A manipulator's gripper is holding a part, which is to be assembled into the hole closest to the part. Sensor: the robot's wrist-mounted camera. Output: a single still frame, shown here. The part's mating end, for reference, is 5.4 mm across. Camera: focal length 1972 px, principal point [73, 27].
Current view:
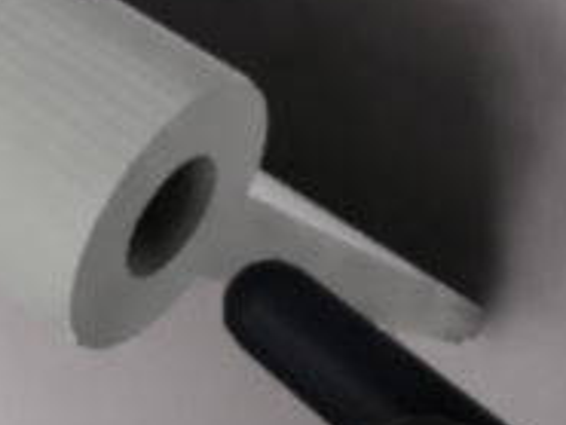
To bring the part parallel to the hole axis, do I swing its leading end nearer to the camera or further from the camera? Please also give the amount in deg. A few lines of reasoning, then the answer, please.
If it were straight, the part would be seen about 70° from end-on
It's seen about 73° from end-on
Its tail end leans 73 - 70 = 3° further from the camera, so its leading end points nearer to the camera
Answer: Further, 3 degrees
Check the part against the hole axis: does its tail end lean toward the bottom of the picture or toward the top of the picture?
Down
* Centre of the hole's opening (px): [172, 217]
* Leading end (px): [236, 279]
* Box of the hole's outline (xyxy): [126, 155, 216, 278]
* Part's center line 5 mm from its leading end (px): [329, 355]
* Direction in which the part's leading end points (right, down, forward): [-0.71, -0.56, 0.42]
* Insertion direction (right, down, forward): [-0.75, -0.47, 0.47]
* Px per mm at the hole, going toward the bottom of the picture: 23.7
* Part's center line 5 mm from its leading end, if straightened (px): [335, 345]
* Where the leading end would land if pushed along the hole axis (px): [161, 229]
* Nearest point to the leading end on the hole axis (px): [247, 266]
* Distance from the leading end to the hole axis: 0.8 mm
